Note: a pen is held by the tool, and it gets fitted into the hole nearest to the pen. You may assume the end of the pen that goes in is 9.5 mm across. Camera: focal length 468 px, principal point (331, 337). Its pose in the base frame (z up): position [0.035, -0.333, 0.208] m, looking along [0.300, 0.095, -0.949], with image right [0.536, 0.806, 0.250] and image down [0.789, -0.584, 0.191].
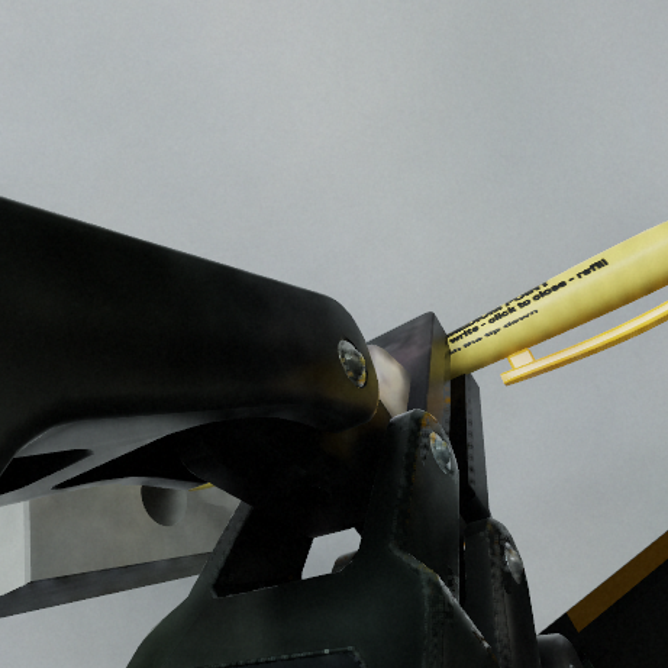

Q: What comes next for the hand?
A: Move the pen 4 mm nearer to the camera. Then slide it straight in.
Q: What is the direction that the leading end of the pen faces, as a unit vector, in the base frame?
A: [0.01, -0.91, -0.42]
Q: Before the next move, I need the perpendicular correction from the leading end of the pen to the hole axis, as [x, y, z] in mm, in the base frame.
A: [-1.9, -1.5, 3.5]
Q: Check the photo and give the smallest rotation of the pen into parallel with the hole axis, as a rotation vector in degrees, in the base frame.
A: [-1, 0, 0]
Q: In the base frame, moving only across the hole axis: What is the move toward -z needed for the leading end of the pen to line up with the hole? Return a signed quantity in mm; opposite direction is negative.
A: -3
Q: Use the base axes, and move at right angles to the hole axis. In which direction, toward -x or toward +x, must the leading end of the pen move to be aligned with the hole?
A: -x
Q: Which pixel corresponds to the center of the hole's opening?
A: (165, 495)
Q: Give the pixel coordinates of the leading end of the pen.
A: (189, 483)
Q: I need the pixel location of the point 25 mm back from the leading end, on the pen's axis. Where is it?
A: (266, 446)
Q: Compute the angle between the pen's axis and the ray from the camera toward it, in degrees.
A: 49
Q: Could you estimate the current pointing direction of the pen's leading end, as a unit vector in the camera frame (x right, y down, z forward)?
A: [-0.83, 0.46, 0.32]
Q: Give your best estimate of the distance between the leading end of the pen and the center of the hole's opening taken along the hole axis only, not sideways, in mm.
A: 5
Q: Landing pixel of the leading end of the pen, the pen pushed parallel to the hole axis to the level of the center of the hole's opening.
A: (176, 490)
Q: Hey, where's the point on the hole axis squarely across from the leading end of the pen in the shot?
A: (179, 489)
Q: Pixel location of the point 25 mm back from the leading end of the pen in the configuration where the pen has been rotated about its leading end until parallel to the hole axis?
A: (266, 446)
